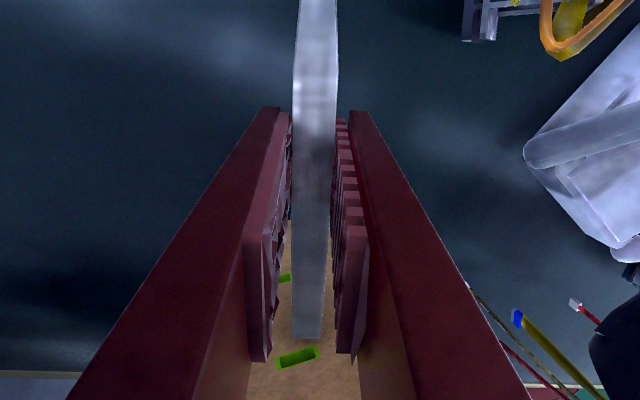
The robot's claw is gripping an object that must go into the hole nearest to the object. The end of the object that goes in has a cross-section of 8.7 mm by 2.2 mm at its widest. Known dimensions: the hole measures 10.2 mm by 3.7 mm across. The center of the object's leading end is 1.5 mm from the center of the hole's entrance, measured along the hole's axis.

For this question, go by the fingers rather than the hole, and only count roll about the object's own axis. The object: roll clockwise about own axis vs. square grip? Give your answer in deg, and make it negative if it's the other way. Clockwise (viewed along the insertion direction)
-1

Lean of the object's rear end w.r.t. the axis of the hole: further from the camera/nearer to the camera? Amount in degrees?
3 deg nearer

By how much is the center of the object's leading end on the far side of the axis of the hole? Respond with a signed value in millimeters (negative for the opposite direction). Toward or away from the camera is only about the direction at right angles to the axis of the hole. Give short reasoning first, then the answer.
Leading end at (306, 335), hole at (297, 357)
Gap along the axis ≈ 1.5 mm
Pushed straight in, it lands at (307, 339)
Its miss has a component of 15.9 px further from the camera
Scale that way ≈ 2.9 px/mm
Offset = 15.9 / 2.9 = 5.5 mm
Answer: 5.5

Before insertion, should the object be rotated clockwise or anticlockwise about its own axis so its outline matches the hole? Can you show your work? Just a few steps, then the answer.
Across its leading end, its midline runs from (292, 335) to (320, 336)
Matched to the hole, that would run from (292, 338) to (320, 333)
So it's rolled about 15° clockwise
Answer: anticlockwise

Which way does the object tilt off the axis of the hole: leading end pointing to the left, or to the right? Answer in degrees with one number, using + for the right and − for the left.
-8

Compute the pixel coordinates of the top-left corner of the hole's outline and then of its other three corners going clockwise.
(279, 357), (313, 347), (316, 357), (281, 368)

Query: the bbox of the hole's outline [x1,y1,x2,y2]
[279, 347, 316, 368]

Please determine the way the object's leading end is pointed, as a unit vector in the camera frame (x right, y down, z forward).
[-0.05, 0.85, 0.52]

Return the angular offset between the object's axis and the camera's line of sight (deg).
38

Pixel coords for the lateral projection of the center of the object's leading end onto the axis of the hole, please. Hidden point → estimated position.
(296, 354)
